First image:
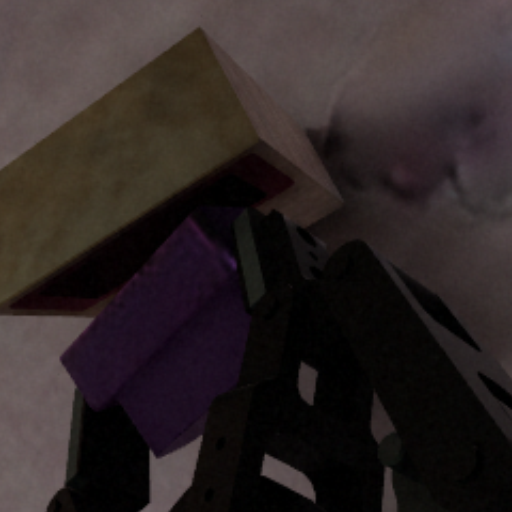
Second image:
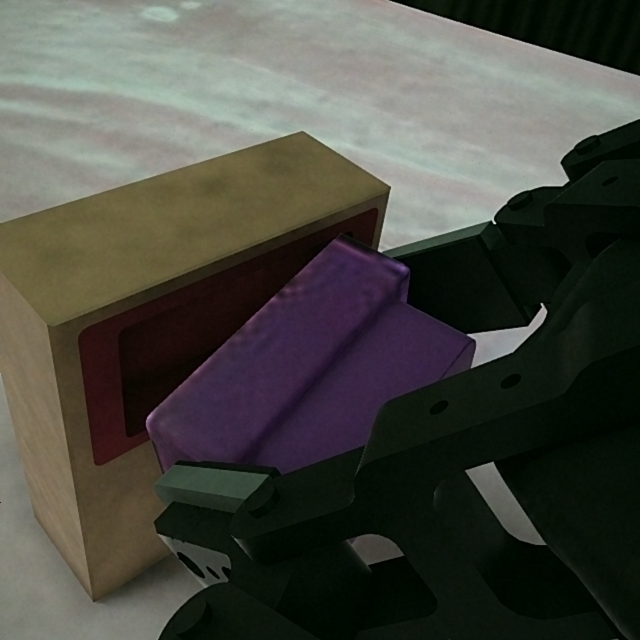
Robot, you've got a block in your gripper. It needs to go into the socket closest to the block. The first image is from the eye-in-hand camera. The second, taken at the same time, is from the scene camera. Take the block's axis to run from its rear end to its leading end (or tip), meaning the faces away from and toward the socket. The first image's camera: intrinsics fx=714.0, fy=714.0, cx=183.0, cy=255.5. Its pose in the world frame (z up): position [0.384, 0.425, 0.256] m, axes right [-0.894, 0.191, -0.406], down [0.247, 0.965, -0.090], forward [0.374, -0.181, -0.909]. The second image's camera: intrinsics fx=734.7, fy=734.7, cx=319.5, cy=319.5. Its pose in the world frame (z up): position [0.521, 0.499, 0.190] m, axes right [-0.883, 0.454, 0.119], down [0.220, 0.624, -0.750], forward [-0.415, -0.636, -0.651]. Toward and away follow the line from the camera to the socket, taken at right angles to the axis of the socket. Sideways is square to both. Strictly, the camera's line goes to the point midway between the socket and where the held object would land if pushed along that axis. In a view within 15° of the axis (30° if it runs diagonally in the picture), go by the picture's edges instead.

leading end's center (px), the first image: (156, 284)
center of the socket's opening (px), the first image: (155, 243)
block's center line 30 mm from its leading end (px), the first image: (218, 369)
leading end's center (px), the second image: (259, 360)
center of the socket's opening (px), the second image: (245, 330)
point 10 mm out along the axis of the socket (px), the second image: (272, 354)
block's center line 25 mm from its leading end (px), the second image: (351, 417)
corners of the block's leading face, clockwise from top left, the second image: (143, 419), (343, 229), (340, 319), (170, 498)
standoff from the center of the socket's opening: 11 mm
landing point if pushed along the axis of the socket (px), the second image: (229, 333)
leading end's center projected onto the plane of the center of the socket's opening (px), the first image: (141, 251)
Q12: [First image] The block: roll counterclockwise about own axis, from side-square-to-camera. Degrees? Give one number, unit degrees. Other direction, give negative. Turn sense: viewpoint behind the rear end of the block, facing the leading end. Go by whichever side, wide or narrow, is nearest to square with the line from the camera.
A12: 29.9
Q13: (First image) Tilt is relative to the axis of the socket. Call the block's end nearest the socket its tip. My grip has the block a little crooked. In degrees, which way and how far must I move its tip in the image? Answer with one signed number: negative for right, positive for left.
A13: -10.8°
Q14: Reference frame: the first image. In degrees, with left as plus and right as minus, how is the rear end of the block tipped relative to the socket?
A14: -10.8°
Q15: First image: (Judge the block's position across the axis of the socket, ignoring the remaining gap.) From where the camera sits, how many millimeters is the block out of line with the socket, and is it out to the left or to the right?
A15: 5 mm, to the left
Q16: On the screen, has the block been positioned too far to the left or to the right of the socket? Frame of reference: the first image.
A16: It has been positioned too far to the left.
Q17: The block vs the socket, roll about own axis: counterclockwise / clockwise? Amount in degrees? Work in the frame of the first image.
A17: counterclockwise, 11.0°
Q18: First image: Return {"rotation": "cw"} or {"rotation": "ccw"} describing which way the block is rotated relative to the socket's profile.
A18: {"rotation": "ccw"}
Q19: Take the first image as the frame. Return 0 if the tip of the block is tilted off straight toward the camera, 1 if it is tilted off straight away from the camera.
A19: 1
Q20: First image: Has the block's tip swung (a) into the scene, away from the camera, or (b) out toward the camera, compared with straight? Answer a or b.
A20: a
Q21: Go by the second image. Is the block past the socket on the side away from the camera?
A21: No
